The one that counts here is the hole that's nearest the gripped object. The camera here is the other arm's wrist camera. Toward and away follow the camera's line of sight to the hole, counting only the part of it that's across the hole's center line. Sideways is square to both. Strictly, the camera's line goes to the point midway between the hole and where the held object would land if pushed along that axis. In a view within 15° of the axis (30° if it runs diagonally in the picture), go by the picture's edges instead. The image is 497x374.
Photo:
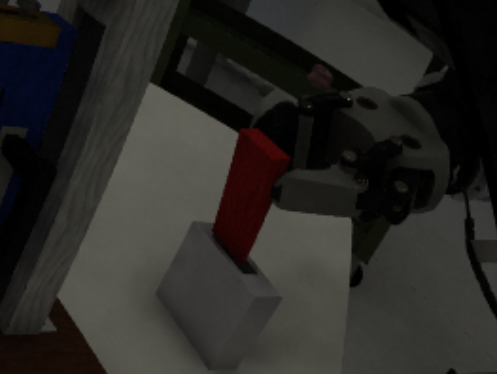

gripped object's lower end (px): (228, 247)
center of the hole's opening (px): (234, 254)
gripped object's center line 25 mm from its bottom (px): (241, 210)
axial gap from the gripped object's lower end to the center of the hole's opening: 0.09 cm
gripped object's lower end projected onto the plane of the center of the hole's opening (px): (227, 248)
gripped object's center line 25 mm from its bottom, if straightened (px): (247, 211)
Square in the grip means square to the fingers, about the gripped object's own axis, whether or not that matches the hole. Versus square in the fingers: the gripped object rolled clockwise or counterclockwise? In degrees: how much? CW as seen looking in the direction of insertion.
counterclockwise, 6 degrees
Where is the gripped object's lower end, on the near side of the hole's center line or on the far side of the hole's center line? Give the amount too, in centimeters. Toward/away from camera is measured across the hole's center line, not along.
Unclear from this view: somewhere between 0.50 cm to the near side and 0.60 cm to the far side. I'd look again from closer, or from another side.
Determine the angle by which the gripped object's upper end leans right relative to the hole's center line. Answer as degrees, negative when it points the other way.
-7
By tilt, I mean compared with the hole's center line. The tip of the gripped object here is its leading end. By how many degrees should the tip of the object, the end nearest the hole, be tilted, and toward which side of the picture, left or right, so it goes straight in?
7° to the left
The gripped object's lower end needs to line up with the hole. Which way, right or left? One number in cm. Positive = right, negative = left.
0.52
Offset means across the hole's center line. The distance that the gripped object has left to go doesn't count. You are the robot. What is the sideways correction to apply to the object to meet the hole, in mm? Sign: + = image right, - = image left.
+5.2 mm
